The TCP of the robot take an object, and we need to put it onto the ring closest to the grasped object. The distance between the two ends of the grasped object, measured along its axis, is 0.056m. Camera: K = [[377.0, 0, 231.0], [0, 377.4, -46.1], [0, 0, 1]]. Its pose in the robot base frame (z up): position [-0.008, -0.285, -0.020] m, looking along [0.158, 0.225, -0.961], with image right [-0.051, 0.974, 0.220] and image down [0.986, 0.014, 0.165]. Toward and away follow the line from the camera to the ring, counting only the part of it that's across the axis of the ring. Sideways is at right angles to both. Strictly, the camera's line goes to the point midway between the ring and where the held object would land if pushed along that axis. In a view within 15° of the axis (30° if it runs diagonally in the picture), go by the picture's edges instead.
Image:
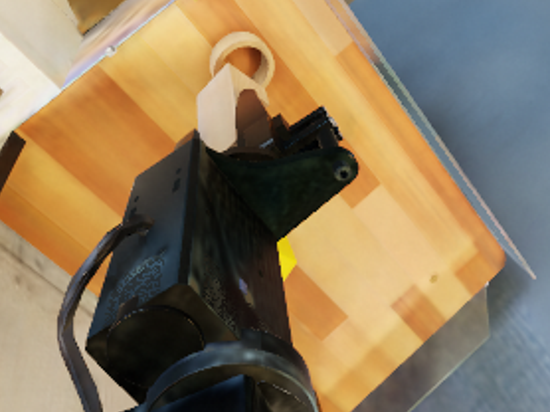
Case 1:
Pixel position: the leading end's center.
(231, 92)
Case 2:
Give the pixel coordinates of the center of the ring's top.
(244, 70)
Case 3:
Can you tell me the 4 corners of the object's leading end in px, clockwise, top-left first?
(227, 61), (265, 88), (234, 120), (196, 95)
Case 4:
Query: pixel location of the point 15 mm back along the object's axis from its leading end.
(234, 109)
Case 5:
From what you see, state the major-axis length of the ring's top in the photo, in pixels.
64 px
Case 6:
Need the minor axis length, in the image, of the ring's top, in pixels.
56 px
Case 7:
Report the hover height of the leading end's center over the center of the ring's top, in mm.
14 mm
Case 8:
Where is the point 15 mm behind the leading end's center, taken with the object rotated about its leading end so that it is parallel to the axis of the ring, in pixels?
(237, 106)
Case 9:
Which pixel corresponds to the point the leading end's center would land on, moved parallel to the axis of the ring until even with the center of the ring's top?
(226, 80)
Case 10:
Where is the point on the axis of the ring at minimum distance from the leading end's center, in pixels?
(250, 81)
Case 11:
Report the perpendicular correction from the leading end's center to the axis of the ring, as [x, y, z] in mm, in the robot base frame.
[-5.9, 11.7, 0.0]
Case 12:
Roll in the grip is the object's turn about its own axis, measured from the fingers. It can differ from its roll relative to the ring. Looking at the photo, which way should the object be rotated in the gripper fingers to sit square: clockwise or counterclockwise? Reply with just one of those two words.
clockwise
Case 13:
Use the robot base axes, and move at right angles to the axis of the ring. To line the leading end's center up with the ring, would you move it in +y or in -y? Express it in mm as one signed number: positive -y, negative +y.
-12
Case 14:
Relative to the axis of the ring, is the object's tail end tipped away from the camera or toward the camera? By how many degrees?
away, 4°
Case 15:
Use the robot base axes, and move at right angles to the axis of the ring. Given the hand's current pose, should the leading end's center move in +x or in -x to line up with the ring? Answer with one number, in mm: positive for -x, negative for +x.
6
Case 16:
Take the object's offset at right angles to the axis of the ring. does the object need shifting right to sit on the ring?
yes
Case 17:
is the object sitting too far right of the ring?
no
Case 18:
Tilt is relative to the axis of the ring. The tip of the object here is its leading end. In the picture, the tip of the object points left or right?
right
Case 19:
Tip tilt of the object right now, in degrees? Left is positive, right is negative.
-9°
